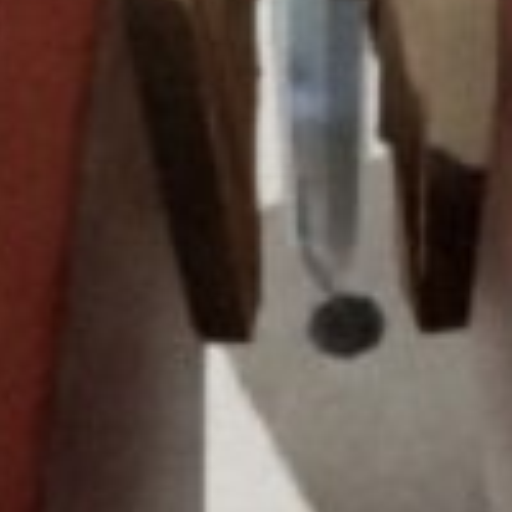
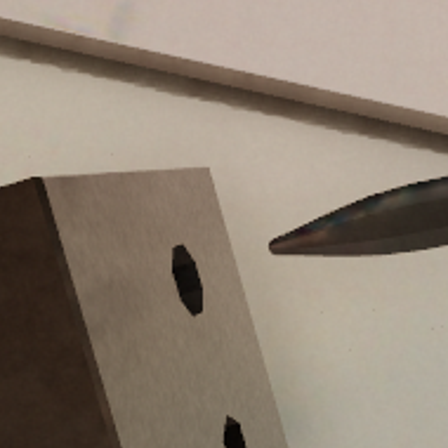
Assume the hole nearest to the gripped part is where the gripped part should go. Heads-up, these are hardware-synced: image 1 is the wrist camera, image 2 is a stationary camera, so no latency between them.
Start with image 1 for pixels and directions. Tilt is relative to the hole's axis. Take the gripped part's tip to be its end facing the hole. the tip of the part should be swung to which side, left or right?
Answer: right
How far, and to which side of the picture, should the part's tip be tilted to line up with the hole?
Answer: 5° to the right
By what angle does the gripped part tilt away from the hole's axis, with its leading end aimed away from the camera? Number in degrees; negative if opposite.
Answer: +10
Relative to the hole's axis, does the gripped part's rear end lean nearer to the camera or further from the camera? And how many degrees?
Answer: 10 deg nearer
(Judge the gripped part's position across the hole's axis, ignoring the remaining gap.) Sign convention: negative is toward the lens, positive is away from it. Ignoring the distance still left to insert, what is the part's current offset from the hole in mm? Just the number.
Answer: -2.7
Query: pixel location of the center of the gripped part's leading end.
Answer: (331, 291)
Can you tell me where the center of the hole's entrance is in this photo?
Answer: (346, 325)
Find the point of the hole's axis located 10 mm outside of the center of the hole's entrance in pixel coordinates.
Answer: (333, 277)
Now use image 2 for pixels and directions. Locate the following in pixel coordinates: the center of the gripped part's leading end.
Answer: (269, 248)
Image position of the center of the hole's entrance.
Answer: (188, 280)
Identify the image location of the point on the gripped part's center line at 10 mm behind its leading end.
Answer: (349, 231)
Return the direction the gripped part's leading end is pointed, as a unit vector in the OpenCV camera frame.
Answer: [-0.90, 0.19, 0.39]
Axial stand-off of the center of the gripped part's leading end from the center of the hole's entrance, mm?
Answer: 11.4 mm
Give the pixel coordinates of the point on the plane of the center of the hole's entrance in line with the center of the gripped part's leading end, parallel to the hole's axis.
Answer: (178, 272)
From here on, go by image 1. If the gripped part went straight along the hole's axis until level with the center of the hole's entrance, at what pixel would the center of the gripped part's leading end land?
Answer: (346, 345)
